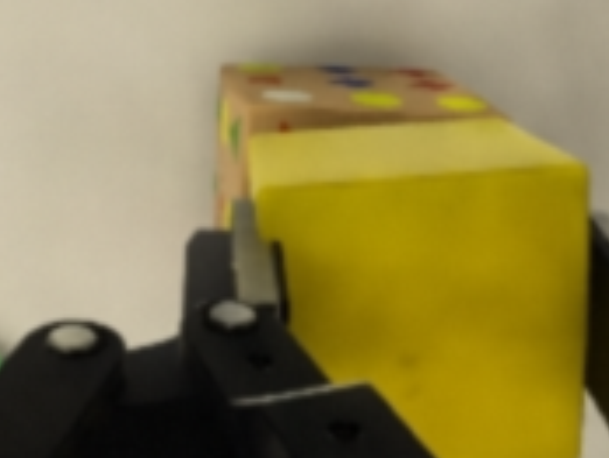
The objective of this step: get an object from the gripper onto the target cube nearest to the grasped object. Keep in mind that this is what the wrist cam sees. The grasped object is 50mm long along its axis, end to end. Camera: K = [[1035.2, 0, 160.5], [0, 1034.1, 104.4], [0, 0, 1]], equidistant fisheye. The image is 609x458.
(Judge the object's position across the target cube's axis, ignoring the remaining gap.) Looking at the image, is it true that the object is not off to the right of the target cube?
No
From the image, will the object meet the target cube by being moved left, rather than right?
Yes
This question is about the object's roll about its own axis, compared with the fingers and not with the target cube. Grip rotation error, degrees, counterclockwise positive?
+6°
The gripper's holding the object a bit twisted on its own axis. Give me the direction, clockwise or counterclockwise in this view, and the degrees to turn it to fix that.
Clockwise, 6°
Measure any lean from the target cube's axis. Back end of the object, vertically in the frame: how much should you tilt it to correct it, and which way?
3°, down
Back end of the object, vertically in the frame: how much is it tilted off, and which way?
3°, up
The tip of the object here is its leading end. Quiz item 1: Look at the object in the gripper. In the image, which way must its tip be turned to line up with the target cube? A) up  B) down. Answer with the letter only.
A
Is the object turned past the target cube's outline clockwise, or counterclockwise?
counterclockwise
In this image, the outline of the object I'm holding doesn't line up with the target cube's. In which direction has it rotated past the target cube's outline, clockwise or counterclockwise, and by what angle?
Counterclockwise, 8°.
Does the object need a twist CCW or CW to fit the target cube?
It needs an 8° twist CW.
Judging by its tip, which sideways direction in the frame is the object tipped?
Right
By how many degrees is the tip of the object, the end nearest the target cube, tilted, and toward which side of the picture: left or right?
4° to the right
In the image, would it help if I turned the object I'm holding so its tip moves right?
No
